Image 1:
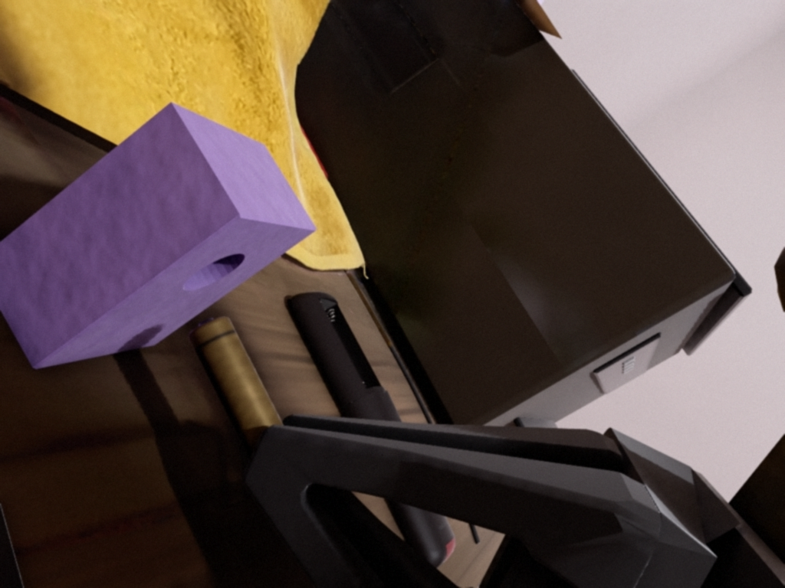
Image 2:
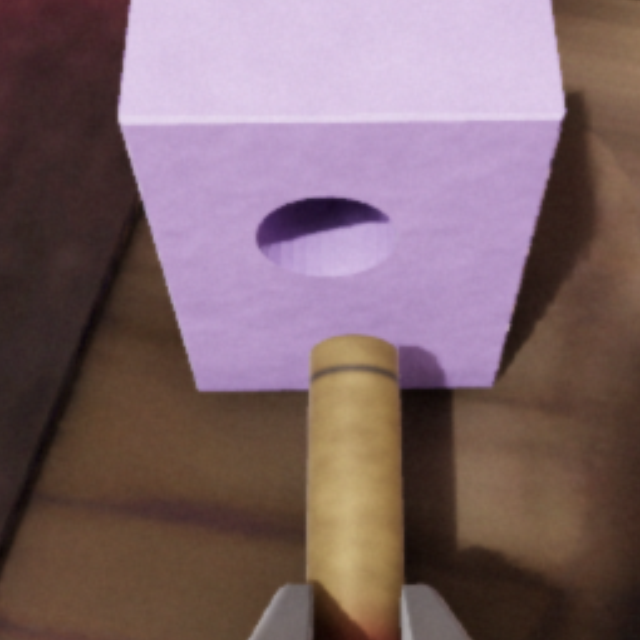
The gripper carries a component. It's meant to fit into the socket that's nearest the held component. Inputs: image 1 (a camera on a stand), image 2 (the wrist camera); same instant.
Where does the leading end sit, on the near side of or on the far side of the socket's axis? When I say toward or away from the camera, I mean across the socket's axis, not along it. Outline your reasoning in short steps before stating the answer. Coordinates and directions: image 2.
Image 2: leading end at [353, 341], socket at [327, 239]
Image 1: leading end at [205, 321], socket at [214, 272]
Let g be the gap along the axis, d the offset away from image 2's camera, and s the offset to the right in image 2
s ≈ 2.9 mm
In image 2 it looks 11.8 mm out along the axis: 0.83 g + 0.56 d - 0.01 s = 11.8
In image 1 it looks -7.6 mm across the axis (right is positive): -0.9 d + 0.43 s = -7.6
Solving: g = 7.6 mm, d = 9.8 mm
Answer: far side

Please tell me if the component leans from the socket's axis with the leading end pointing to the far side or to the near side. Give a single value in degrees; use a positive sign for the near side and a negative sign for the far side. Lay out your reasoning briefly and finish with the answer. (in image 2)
Leading end at [353, 341]
30 mm back along its center line: [355, 604]
If it were straight, that would be at [358, 600]
The difference has a component of 5.2 px to the far side
At about 2.54 px/mm, that's 5.2 / 2.54 = 2.0 mm
Its tail end leans asin(2.0 / 30) = 4° that way, so its leading end points to the near side
Answer: +4
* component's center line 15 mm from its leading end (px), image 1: [234, 377]
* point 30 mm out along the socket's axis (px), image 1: [281, 383]
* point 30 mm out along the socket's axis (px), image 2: [328, 496]
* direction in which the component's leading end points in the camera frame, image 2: [-0.01, -0.91, 0.40]
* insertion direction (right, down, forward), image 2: [-0.02, -0.88, 0.47]
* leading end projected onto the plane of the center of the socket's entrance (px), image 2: [352, 285]
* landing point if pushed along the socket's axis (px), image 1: [189, 294]

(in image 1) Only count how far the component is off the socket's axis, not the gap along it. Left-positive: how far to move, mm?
-7.4 mm

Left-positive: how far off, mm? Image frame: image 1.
7.4 mm
